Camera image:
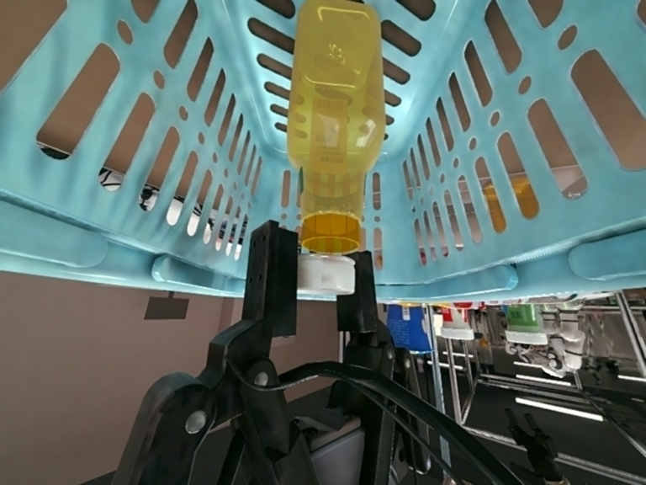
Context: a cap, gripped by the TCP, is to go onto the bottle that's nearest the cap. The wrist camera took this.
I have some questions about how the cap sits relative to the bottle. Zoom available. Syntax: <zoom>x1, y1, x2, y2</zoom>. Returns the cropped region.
<zoom>240, 190, 400, 350</zoom>
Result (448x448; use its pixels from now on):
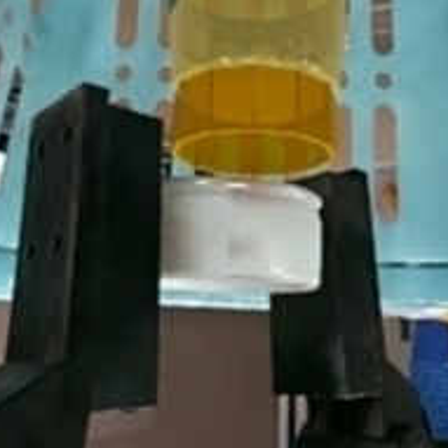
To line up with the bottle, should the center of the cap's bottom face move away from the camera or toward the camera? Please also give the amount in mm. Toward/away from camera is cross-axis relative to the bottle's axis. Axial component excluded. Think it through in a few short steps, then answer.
Leading end at [222, 199], bottle at [253, 156]
Gap along the axis ≈ 8.3 mm
Pushed straight on, it lands at [223, 159]
Its miss has a component of 3.8 px away from the camera
Scale that way ≈ 1.4 px/mm
Offset = 3.8 / 1.4 = 2.7 mm
Answer: toward, 2.7 mm
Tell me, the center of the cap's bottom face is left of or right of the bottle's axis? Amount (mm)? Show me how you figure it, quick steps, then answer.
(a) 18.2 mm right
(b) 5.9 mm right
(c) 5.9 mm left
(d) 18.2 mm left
Leading end at [222, 199], bottle at [253, 156]
Gap along the axis ≈ 8.3 mm
Pushed straight on, it lands at [223, 159]
Its miss has a component of 29.3 px left
Scale that way ≈ 4.95 px/mm
Offset = 29.3 / 4.95 = 5.9 mm
Answer: c
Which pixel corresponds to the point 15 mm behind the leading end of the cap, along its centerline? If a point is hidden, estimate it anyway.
[219, 275]
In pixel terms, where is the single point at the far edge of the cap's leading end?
[223, 216]
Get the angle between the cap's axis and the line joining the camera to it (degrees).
78°
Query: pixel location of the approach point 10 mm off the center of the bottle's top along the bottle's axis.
[251, 205]
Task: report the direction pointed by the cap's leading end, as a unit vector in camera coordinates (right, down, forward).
[0.03, -0.96, 0.29]
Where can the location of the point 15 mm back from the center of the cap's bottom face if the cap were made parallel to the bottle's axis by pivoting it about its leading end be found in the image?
[219, 275]
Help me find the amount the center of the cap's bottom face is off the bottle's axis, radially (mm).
6.5 mm
